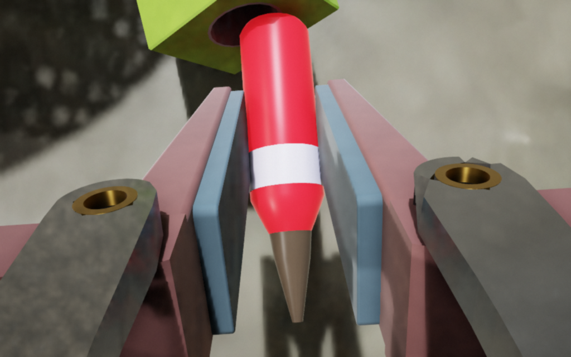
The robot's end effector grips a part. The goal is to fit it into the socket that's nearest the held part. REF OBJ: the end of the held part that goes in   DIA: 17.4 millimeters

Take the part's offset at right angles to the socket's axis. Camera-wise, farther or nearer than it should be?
Farther

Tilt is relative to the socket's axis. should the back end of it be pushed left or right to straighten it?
right

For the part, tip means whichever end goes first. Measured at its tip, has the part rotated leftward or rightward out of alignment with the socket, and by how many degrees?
Rightward, 12°

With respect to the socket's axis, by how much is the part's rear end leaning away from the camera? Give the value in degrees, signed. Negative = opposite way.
-1
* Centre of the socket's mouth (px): x=245, y=26
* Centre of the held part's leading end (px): x=273, y=28
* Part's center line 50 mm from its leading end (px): x=289, y=224
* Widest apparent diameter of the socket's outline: 71 px
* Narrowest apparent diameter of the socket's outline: 37 px
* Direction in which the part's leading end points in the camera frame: [-0.08, -0.98, 0.20]
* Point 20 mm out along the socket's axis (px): x=267, y=97
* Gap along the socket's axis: 2.6 mm
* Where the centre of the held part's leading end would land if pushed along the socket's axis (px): x=270, y=19
